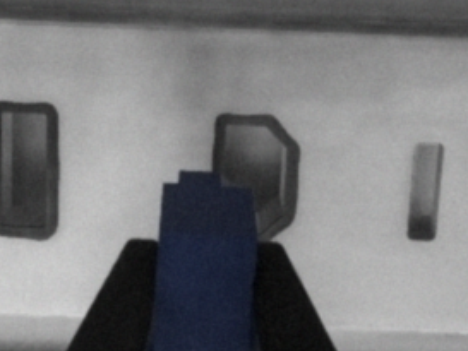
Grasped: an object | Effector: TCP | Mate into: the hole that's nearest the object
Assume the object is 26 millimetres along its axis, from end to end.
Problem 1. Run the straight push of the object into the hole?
Not yet. Swing the object's tail end 4.7° to the near side, pivoting on its leading end. Move the object 8.2 mm right and 1.8 mm to the near side. Then slide it straight in.
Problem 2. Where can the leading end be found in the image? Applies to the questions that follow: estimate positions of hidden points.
[203, 221]
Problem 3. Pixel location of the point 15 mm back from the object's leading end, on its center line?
[203, 267]
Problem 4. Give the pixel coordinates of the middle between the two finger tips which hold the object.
[195, 262]
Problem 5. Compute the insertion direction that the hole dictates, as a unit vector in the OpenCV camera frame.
[0.02, -0.24, 0.97]
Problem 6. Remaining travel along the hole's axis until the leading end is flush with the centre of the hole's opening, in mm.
13.2 mm
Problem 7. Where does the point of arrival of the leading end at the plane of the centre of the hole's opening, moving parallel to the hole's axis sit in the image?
[204, 194]
